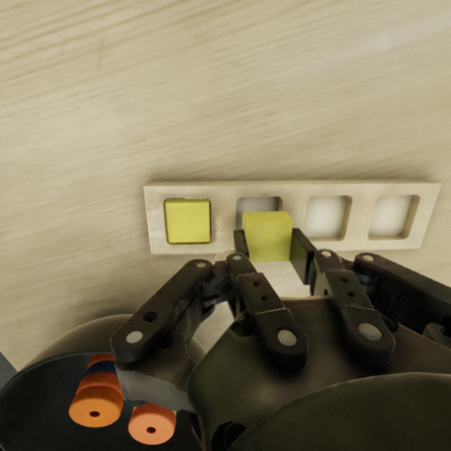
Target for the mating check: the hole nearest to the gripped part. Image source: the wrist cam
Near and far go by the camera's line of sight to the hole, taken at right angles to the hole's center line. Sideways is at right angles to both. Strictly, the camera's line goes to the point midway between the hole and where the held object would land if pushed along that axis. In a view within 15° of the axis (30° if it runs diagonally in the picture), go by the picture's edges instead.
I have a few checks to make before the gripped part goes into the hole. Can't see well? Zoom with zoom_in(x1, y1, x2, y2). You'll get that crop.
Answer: zoom_in(210, 170, 320, 280)
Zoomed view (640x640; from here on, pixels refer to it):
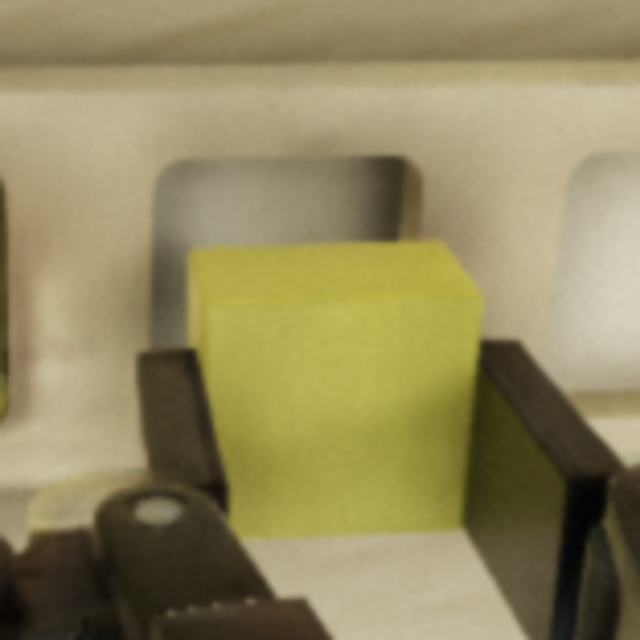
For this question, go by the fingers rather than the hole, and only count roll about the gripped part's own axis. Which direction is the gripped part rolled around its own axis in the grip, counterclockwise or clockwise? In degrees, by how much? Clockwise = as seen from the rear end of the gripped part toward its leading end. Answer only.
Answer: 0.3° clockwise
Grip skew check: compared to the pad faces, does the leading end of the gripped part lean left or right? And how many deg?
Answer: 0.0°
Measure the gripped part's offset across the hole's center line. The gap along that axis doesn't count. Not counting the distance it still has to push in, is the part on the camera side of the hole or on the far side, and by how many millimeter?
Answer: On the far side, 6 mm.
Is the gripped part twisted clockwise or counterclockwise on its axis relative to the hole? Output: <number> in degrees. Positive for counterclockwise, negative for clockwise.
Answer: 1.4
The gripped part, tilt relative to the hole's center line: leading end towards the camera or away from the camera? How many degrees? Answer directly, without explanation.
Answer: 0.7° towards
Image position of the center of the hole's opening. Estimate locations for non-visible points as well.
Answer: [282, 296]
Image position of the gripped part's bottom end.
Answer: [310, 357]
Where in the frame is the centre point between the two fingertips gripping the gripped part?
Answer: [321, 417]
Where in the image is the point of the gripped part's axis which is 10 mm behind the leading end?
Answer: [326, 393]
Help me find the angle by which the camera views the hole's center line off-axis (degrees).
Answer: 23.8
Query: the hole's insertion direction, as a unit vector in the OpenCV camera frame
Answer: [-0.06, -0.38, 0.92]
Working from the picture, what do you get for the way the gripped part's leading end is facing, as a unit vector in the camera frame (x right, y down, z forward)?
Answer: [-0.04, -0.40, 0.92]
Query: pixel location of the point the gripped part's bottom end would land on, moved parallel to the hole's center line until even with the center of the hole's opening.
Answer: [298, 333]
